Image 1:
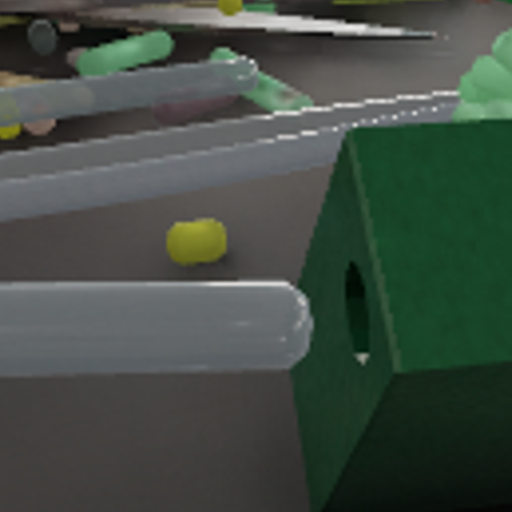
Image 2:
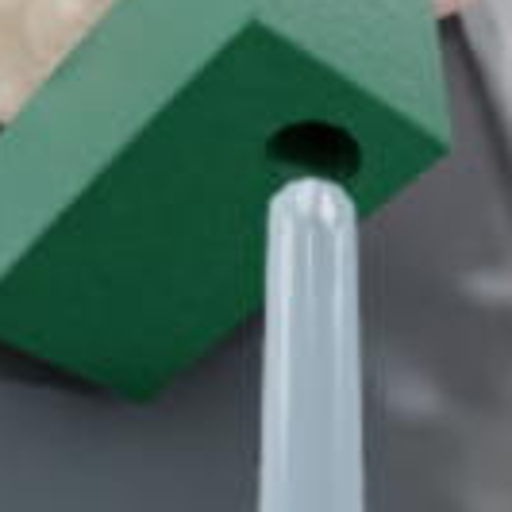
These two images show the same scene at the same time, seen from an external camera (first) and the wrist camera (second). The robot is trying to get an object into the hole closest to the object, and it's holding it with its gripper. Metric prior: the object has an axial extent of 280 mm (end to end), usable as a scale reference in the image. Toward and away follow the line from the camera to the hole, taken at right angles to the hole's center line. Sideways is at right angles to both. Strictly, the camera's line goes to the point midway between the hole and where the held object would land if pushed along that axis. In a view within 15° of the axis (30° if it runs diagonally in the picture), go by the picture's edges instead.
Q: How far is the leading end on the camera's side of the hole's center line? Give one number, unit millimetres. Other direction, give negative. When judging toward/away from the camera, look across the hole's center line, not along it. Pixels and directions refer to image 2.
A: -0.8
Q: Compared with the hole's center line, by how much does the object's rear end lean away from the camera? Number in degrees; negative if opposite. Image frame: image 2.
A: -4
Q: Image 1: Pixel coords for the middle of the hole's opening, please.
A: (357, 311)
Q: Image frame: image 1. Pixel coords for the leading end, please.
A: (312, 323)
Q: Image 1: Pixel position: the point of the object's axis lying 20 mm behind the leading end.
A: (70, 328)
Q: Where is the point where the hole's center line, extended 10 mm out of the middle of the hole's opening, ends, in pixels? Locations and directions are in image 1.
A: (239, 322)
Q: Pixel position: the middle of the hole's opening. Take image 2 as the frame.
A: (312, 157)
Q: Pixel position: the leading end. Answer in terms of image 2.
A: (311, 196)
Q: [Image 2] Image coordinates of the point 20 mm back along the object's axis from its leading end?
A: (312, 369)
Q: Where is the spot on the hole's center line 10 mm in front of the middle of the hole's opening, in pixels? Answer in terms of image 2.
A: (314, 241)
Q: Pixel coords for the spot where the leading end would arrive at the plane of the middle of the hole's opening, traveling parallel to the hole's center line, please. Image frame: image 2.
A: (310, 165)
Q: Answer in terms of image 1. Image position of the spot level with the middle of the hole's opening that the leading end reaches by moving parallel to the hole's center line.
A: (356, 319)
